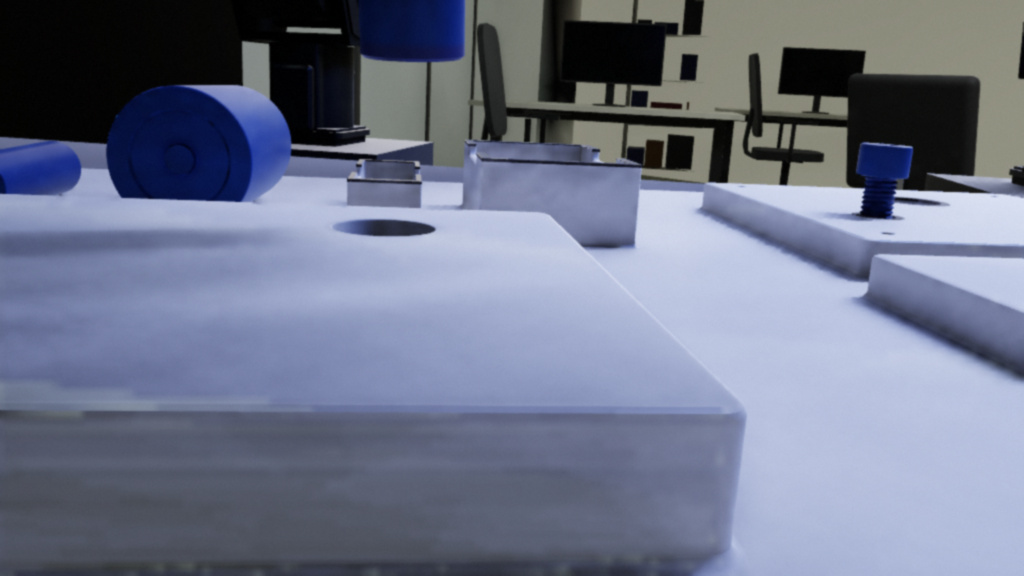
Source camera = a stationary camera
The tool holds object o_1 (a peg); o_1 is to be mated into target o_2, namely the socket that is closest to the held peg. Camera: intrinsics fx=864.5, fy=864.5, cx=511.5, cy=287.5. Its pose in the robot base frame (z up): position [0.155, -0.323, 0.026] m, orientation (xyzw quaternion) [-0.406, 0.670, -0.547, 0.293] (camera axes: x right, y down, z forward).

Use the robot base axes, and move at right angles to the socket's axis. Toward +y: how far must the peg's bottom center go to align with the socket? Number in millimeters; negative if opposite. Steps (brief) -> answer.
Move to the right ≈ -4.0 mm, along [-0.39, -0.92, 0.00]
Move away from the viewer ≈ 3.8 mm, along [0.92, -0.39, 0.00]
y: -4.0 × -0.92 + 3.8 × -0.39 = 2.2 mm
So: +2.2
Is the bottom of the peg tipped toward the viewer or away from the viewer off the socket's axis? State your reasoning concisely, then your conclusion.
If it were straight, the peg would be seen about 91° from end-on
It's seen about 85° from end-on
Its tail end leans 91 - 85 = 6° toward the viewer, so its bottom points away from the viewer
So: away
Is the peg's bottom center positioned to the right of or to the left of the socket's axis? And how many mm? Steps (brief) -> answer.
Bottom at [412, 57], socket at [383, 227]
Gap along the axis ≈ 27.2 mm
Pushed straight in, it lands at [408, 231]
Its miss has a component of 24.9 px to the right
Scale that way ≈ 6.18 px/mm
Offset = 24.9 / 6.18 = 4.0 mm
So: 4.0 mm right
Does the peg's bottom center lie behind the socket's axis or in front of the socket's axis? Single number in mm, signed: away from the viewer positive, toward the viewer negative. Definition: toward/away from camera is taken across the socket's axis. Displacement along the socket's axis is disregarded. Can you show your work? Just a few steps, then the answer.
Bottom at [412, 57], socket at [383, 227]
Gap along the axis ≈ 27.2 mm
Pushed straight in, it lands at [408, 231]
Its miss has a component of 3.9 px toward the viewer
Scale that way ≈ 1.03 px/mm
Offset = 3.9 / 1.03 = 3.8 mm
So: -3.8
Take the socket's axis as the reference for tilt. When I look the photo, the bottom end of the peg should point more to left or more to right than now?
left
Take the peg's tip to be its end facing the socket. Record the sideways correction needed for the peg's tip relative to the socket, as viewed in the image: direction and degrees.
Left, 2°
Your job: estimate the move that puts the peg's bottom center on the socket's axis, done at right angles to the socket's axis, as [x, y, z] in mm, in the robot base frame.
[5.1, 2.2, 0.0]
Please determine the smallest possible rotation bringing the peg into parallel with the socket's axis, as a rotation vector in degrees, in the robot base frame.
[4, 5, 0]
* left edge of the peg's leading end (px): [360, 56]
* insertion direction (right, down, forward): [-0.05, 0.97, 0.23]
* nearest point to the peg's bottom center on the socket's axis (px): [386, 56]
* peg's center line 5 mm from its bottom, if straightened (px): [413, 23]
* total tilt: 7°
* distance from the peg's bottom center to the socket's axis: 5.5 mm
